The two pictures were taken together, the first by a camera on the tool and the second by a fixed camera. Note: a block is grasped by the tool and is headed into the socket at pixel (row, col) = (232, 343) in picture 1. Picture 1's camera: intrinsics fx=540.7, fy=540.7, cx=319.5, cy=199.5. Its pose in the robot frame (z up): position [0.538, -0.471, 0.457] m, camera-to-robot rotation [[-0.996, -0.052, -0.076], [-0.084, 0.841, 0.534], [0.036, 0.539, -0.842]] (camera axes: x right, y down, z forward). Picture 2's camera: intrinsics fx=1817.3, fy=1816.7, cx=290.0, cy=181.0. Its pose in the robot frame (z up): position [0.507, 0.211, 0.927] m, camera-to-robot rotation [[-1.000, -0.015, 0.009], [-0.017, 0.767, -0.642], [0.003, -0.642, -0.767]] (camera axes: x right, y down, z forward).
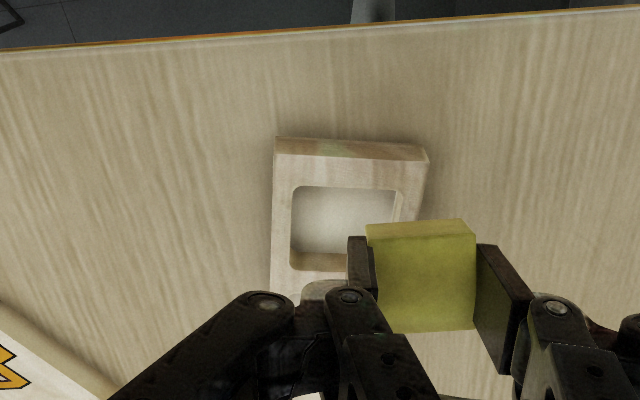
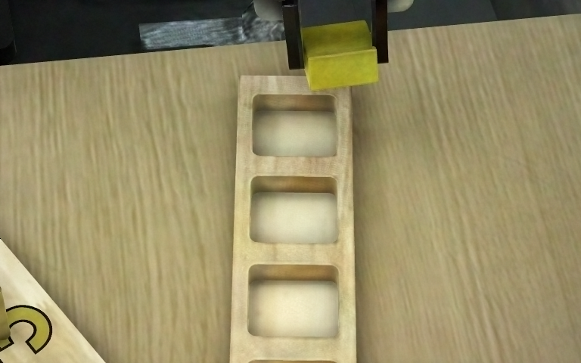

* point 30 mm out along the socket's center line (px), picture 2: [294, 80]
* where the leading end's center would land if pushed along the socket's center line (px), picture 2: [338, 112]

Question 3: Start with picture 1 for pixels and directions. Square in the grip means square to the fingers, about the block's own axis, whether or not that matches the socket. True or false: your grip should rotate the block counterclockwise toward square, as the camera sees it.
False

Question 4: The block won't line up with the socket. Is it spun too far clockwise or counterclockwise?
It's spun 9° too far counterclockwise.

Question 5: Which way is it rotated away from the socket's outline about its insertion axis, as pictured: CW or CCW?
CCW

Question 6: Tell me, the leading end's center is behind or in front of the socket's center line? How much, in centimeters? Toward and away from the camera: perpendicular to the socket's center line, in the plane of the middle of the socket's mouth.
in front, 0.18 cm

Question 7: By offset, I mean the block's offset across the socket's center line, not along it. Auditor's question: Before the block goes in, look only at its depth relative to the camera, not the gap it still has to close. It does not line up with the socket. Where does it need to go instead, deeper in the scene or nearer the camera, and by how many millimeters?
Deeper in the scene, 1.8 mm
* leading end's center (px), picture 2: [339, 71]
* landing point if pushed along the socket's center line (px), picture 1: [401, 217]
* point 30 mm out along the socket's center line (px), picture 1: [350, 286]
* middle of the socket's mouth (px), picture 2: [294, 124]
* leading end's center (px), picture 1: [414, 265]
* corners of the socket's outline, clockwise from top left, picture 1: [292, 185], [404, 191], [388, 274], [287, 270]
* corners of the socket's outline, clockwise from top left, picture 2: [252, 93], [337, 94], [337, 156], [250, 155]

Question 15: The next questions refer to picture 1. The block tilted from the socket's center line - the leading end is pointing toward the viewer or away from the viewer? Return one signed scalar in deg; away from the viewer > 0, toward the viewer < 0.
19
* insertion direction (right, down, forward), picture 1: [-0.04, -0.54, 0.84]
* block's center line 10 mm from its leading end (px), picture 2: [338, 52]
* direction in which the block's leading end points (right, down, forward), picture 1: [0.02, -0.25, 0.97]

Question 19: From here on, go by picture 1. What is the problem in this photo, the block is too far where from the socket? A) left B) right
B

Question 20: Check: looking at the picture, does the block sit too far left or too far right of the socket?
Too far right
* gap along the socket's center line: 2.76 cm
